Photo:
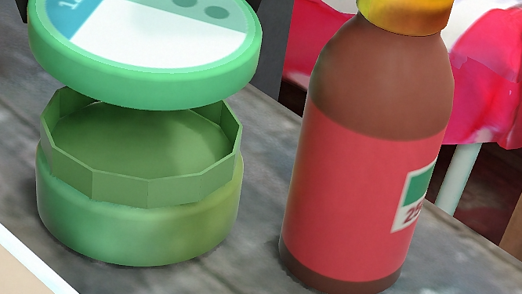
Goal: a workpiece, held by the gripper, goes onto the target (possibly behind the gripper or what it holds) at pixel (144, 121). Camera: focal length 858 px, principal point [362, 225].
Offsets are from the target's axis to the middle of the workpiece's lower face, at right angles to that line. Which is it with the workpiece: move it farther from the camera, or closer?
Move it closer to the camera, 8.2 mm.
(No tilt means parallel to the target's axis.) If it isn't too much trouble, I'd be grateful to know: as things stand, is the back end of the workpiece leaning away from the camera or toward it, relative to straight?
Toward
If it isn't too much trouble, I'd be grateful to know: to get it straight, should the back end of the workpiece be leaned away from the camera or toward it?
Away
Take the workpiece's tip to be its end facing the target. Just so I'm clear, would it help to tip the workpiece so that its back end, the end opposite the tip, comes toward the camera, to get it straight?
No
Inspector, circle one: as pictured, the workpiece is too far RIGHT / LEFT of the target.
Left
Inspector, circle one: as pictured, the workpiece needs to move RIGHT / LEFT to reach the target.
Right
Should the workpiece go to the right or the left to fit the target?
It should go to the right.
